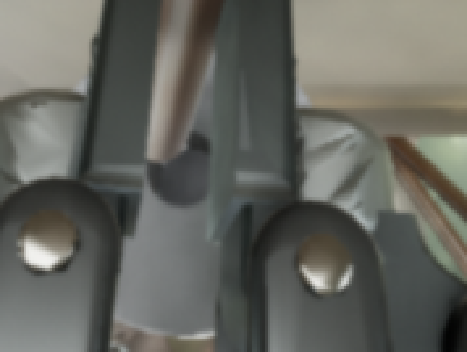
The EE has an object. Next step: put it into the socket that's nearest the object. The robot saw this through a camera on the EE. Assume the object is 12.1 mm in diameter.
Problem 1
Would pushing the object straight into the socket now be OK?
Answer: No. Swing the object's back end 12° left and 6° toward the bottom of the picture, pivoting on its leading end. Shift the object 3.9 mm right and 4.3 mm toward the bottom of the picture. Then push it straight in.
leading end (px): [158, 134]
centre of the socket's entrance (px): [182, 167]
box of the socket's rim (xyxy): [146, 129, 219, 206]
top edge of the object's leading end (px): [159, 106]
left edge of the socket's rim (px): [145, 167]
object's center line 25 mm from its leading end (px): [168, 82]
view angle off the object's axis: 21°

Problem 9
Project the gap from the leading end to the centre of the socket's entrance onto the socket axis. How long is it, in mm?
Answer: Hard to tell when looking along the axis: about 6 to 23 mm. A side view would settle it.
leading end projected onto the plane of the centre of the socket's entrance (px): [165, 147]
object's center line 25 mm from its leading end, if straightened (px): [137, 97]
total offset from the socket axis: 5.8 mm
